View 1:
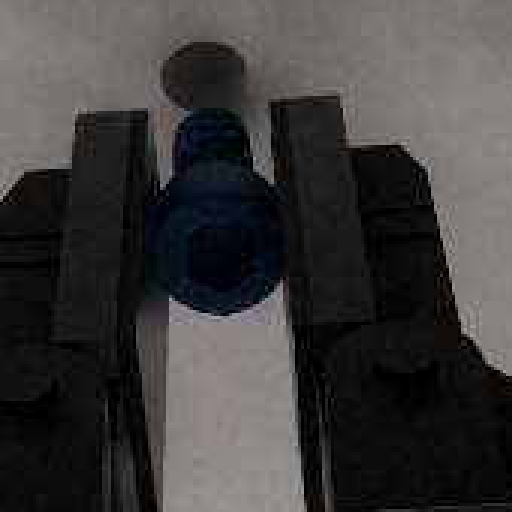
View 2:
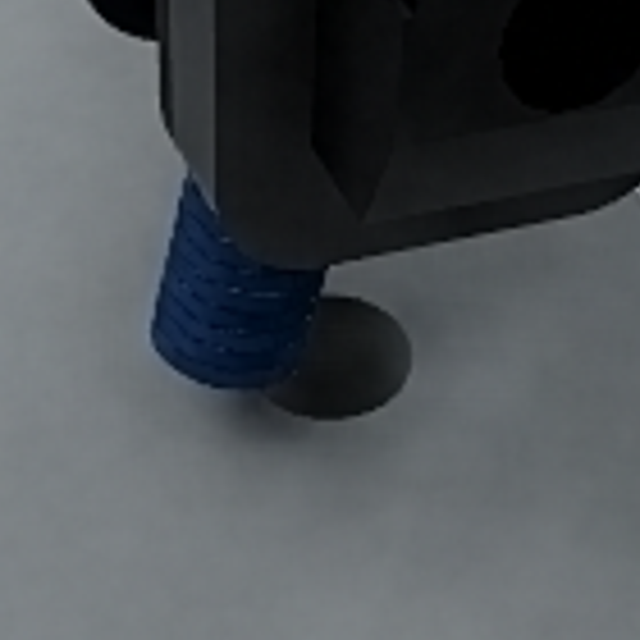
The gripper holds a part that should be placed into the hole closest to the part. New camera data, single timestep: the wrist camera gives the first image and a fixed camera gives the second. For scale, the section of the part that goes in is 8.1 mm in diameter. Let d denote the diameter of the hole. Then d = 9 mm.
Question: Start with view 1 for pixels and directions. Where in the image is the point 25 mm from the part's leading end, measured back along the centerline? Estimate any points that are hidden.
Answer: [219, 241]
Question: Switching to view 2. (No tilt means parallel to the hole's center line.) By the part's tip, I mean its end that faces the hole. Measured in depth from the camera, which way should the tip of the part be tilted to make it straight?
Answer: Away from the camera
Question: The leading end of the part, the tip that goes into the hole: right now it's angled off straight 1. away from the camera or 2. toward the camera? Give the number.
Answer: 2
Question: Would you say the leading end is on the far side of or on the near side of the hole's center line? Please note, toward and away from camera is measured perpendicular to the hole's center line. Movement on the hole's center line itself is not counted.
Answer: near side
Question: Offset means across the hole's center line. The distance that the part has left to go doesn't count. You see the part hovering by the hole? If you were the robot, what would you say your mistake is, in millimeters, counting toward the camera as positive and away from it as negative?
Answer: +1.9 mm
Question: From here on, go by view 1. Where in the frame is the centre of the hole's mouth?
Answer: [204, 78]
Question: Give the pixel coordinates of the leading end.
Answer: [210, 142]
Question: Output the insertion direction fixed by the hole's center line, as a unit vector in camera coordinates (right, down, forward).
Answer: [-0.06, -0.61, 0.79]
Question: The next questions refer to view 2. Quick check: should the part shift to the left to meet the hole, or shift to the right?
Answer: It should shift to the right.
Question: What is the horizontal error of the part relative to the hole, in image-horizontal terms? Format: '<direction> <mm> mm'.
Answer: left 5.5 mm
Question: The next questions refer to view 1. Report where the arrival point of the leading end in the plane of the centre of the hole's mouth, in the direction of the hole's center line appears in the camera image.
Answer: [209, 122]
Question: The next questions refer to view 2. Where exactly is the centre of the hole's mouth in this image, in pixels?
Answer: [328, 353]
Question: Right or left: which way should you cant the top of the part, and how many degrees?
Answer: Left, 16 degrees
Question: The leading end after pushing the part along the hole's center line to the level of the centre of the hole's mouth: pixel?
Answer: [229, 384]
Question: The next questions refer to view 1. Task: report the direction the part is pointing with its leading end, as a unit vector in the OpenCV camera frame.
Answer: [-0.05, -0.36, 0.93]
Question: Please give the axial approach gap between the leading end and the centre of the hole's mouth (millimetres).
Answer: 3.4 mm
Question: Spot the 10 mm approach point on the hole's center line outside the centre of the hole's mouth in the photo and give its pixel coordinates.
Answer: [209, 137]
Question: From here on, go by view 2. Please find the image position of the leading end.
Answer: [225, 339]
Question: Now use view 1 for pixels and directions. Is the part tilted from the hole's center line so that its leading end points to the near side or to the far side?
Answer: far side
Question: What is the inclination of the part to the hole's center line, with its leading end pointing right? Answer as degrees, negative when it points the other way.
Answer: 0
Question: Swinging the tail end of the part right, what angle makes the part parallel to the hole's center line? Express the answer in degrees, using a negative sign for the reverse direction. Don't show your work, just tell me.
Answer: 0
